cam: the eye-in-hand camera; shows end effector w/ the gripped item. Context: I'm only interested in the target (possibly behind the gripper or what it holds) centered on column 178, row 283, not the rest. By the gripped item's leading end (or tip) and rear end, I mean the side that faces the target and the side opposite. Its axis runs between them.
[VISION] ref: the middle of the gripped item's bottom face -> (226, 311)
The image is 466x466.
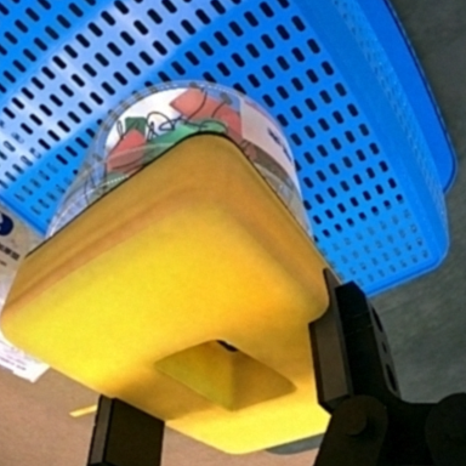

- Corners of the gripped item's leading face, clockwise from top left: (11, 263), (214, 115), (390, 346), (230, 403)
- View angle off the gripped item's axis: 53 deg

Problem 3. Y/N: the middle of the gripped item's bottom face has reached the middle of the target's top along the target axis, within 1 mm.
No
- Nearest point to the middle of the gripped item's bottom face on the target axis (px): (173, 327)
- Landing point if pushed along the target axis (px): (226, 266)

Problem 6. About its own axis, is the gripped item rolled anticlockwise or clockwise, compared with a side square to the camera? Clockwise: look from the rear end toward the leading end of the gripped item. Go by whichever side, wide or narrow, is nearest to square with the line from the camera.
Anticlockwise

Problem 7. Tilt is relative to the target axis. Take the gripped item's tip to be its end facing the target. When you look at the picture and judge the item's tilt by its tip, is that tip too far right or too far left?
The tip is too far left.

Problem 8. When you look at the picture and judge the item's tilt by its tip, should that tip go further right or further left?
The tip should go further right.

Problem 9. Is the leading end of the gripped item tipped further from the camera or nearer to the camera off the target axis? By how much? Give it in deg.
Nearer, 2 deg

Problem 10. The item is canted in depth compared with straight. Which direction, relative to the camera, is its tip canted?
Toward the camera

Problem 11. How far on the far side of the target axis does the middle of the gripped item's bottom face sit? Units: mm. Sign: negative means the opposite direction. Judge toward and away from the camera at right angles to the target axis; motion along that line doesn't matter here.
-9.8

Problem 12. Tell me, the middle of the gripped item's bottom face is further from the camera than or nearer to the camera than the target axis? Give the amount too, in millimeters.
Nearer, 9.8 mm
